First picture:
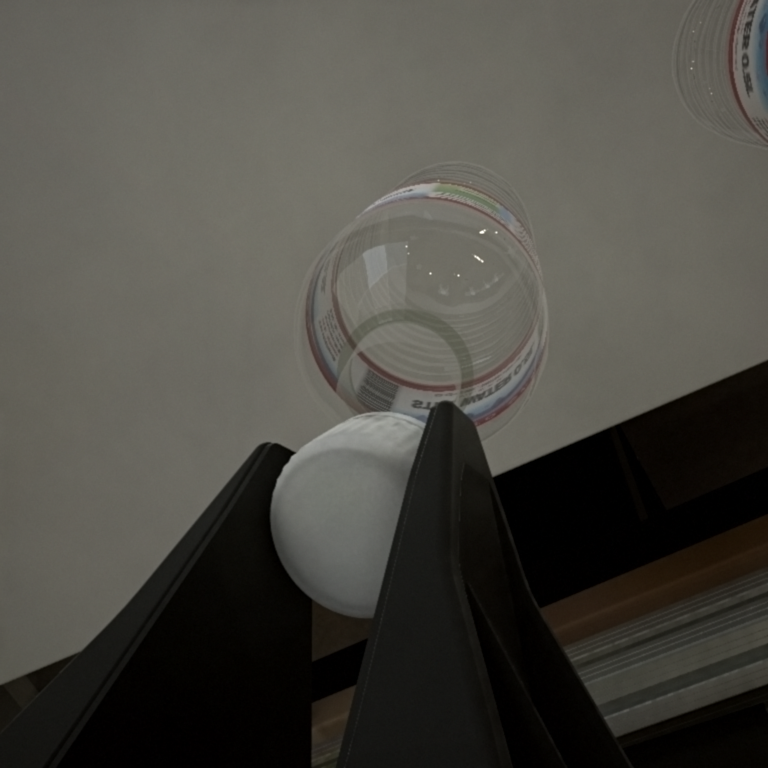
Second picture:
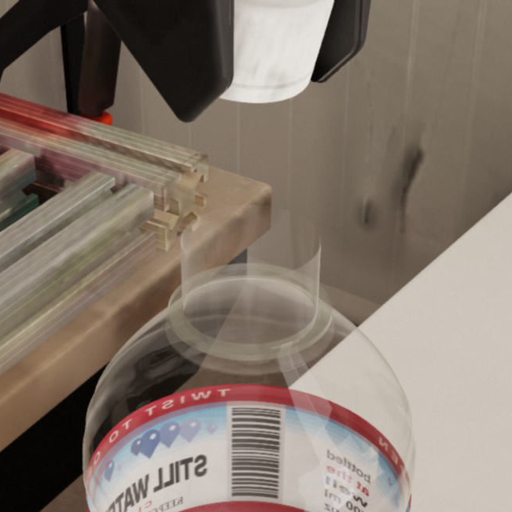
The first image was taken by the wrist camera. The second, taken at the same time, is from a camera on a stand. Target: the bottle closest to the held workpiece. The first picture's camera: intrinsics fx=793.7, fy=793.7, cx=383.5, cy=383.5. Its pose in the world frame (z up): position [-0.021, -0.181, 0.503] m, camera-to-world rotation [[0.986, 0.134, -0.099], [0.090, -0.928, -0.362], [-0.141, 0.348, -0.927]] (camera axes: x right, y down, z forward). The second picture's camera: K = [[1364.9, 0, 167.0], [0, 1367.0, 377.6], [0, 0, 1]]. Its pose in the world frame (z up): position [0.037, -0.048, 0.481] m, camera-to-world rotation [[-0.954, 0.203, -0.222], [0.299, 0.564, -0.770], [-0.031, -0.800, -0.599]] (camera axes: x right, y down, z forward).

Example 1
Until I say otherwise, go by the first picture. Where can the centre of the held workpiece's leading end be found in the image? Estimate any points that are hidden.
[386, 499]
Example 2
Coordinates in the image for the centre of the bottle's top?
[404, 377]
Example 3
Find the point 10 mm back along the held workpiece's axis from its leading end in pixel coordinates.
[365, 518]
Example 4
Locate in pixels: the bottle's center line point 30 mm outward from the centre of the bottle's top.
[384, 434]
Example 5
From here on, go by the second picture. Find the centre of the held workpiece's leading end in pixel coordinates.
[226, 53]
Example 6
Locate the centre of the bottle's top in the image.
[249, 305]
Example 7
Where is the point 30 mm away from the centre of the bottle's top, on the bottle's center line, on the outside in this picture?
[250, 155]
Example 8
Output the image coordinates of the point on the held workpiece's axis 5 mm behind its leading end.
[233, 25]
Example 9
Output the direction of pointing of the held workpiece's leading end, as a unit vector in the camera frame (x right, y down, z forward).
[-0.21, 0.72, 0.66]
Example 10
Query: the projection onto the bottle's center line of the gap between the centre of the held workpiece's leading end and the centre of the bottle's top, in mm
47.3
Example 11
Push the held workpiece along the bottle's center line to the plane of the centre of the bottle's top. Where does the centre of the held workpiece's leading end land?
[227, 299]
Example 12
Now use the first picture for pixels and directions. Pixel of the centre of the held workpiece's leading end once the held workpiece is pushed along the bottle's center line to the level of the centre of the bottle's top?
[417, 393]
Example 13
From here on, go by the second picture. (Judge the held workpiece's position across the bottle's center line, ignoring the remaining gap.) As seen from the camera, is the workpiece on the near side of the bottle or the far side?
far
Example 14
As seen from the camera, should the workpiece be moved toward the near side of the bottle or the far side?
near
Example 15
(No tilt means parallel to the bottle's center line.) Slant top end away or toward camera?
away
